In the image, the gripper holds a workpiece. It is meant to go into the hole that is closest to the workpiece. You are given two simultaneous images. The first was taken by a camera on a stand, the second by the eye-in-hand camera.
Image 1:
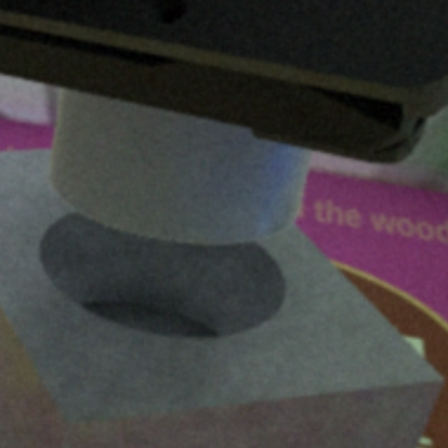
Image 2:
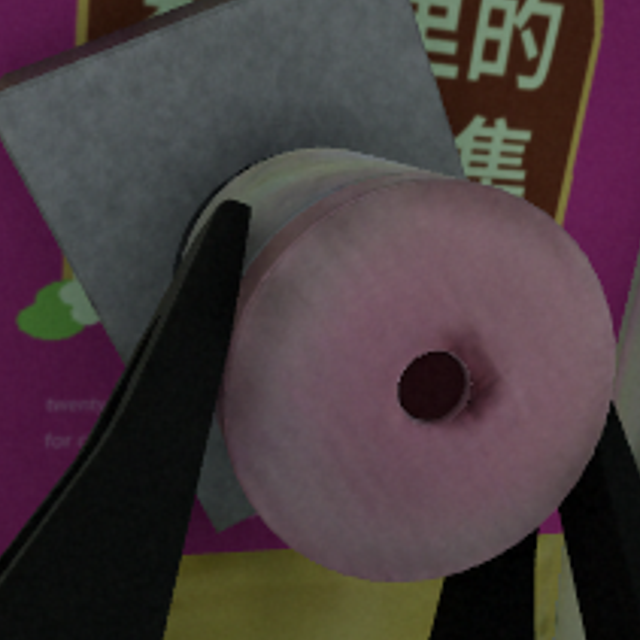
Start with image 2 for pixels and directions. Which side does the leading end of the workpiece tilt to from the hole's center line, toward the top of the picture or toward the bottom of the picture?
down

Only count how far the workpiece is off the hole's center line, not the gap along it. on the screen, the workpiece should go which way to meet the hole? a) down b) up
a

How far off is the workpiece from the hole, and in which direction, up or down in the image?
3 mm up
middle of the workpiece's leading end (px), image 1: [171, 196]
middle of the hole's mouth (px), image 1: [161, 265]
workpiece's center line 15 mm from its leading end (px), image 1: [184, 122]
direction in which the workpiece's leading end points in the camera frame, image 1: [-0.08, 0.88, 0.47]
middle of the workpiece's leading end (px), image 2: [319, 287]
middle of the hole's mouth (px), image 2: [305, 278]
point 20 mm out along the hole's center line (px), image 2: [333, 316]
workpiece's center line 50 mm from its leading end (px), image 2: [418, 374]
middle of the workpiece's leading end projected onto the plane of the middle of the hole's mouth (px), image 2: [301, 263]
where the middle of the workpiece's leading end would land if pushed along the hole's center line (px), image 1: [157, 256]
